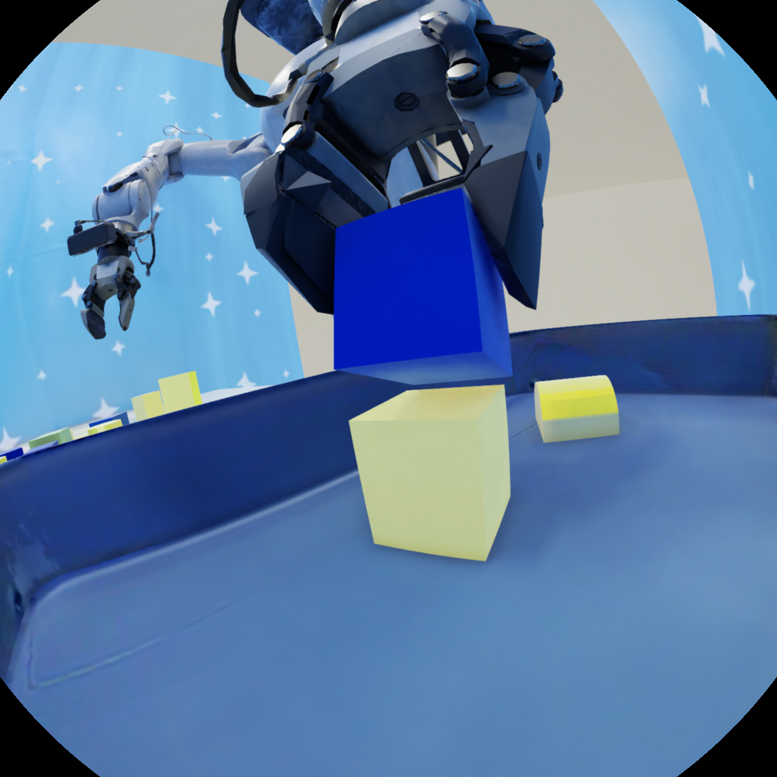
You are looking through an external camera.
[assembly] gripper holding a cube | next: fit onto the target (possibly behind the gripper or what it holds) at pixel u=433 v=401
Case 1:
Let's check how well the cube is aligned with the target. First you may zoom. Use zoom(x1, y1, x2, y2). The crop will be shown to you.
zoom(290, 170, 580, 460)
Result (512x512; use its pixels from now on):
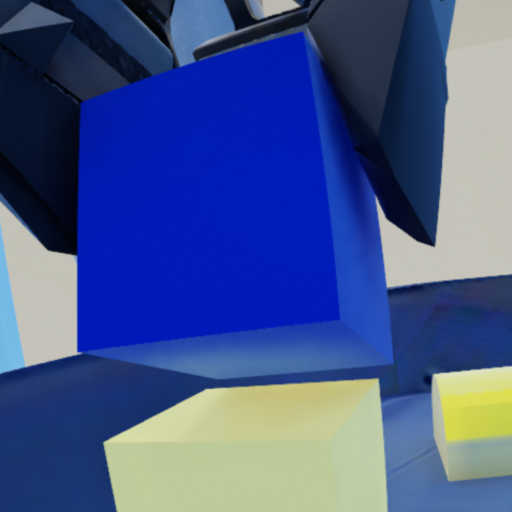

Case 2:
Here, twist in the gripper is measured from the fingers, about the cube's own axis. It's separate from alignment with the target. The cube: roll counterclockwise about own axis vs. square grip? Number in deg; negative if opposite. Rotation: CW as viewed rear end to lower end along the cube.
1

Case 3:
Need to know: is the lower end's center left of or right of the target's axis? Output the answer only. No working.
Right

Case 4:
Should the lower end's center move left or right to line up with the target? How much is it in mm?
1.8 mm left

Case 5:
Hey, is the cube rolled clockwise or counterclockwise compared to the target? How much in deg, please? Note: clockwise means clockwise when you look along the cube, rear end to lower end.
2 degrees counterclockwise

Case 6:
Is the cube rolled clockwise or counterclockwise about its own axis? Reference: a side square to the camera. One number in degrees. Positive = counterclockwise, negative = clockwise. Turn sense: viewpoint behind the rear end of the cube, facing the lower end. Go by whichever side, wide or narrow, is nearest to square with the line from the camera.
-20

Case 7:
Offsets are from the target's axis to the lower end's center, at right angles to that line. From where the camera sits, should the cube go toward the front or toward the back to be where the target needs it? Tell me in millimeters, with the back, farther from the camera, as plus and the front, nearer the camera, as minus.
+3.7 mm

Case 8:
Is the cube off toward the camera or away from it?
toward

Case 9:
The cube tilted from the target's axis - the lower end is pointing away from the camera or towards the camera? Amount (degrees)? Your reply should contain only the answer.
16 degrees towards

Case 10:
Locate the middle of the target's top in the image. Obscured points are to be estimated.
(253, 407)

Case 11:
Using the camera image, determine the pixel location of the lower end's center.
(261, 358)

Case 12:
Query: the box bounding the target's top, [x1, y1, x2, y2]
[100, 377, 380, 442]

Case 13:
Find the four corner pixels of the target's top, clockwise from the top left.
(100, 442), (206, 389), (380, 377), (331, 437)

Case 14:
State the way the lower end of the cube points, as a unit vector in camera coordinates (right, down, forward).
[0.03, 0.99, -0.10]

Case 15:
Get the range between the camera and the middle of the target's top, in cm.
7.5 cm

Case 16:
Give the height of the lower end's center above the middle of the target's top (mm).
6.6

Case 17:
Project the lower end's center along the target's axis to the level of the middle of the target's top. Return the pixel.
(268, 412)

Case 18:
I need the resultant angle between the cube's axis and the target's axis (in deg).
17
